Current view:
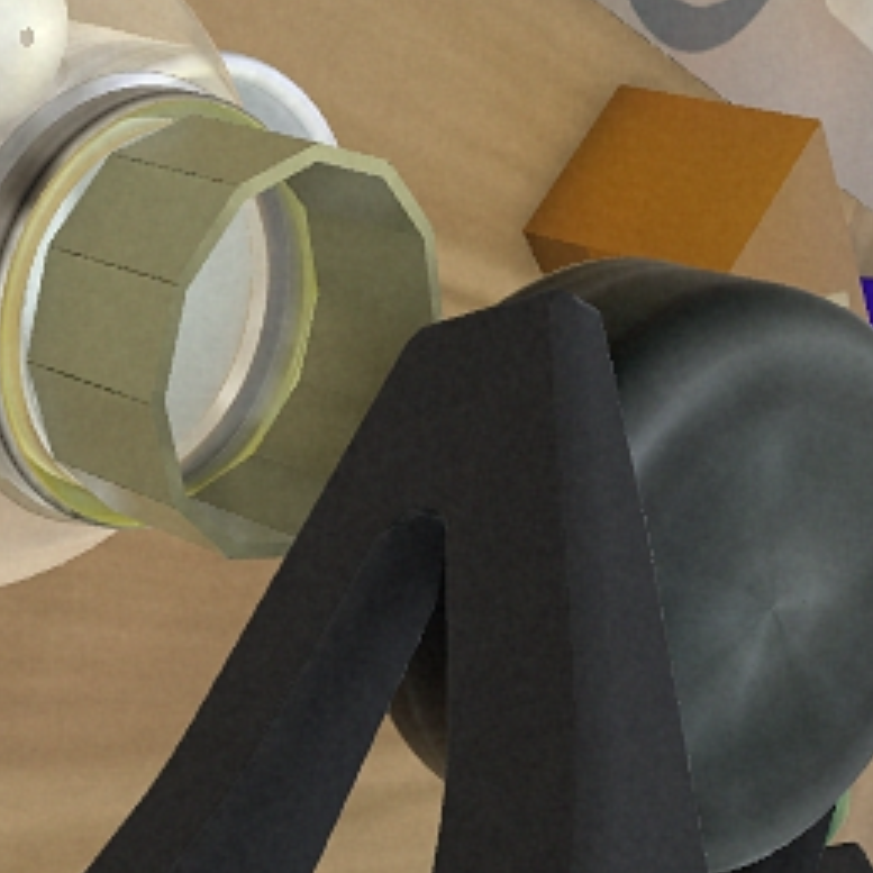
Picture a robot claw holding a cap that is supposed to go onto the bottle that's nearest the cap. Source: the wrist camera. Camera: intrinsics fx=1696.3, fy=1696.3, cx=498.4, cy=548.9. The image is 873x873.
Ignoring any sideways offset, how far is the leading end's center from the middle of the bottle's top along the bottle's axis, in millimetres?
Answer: 31.6 mm
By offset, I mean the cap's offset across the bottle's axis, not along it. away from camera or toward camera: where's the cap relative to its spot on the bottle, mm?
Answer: toward camera, 1.0 mm
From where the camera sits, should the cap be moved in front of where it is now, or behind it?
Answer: behind
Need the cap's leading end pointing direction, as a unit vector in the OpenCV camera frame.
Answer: [-0.60, -0.24, 0.76]
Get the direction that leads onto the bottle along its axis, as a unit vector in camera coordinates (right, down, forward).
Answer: [-0.80, -0.29, 0.52]
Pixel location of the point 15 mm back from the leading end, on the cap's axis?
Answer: (739, 594)
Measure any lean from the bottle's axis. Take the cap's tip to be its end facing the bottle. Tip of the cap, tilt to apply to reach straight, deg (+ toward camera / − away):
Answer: 18°
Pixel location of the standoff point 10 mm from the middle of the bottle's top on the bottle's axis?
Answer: (403, 388)
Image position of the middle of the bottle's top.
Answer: (310, 359)
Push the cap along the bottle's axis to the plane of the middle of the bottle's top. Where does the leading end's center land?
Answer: (279, 431)
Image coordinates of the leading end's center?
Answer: (595, 540)
